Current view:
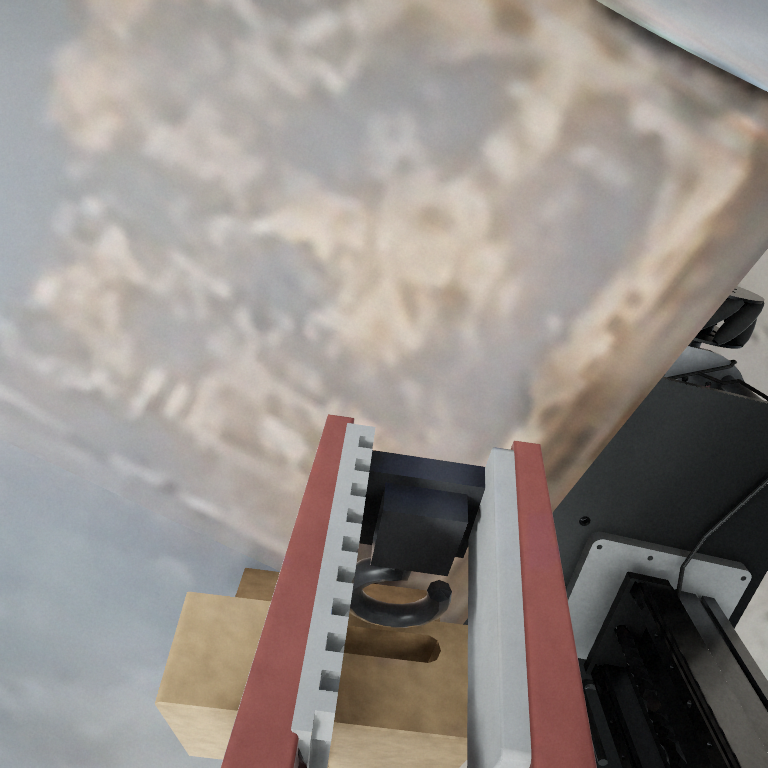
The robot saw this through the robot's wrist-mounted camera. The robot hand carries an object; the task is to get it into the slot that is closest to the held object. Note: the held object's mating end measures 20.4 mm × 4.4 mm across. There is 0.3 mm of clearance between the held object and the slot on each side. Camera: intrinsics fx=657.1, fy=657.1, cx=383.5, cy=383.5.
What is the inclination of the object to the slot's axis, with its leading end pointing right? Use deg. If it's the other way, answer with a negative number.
-1

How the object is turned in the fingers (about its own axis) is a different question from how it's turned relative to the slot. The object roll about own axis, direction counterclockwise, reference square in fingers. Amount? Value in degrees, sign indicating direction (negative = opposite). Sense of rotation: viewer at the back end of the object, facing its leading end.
+1

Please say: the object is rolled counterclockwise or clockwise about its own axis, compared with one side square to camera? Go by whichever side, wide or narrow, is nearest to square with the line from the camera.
Counterclockwise

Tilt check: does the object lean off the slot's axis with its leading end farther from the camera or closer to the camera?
Closer

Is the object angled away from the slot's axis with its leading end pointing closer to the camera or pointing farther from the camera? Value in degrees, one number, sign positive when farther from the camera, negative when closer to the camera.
-8

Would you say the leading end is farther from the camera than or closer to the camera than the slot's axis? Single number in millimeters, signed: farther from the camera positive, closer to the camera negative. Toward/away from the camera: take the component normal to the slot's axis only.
+3
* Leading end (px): (386, 620)
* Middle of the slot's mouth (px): (385, 643)
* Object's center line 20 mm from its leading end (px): (403, 562)
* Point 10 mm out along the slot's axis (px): (390, 624)
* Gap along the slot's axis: 2 mm
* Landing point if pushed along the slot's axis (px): (385, 625)
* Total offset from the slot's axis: 3 mm
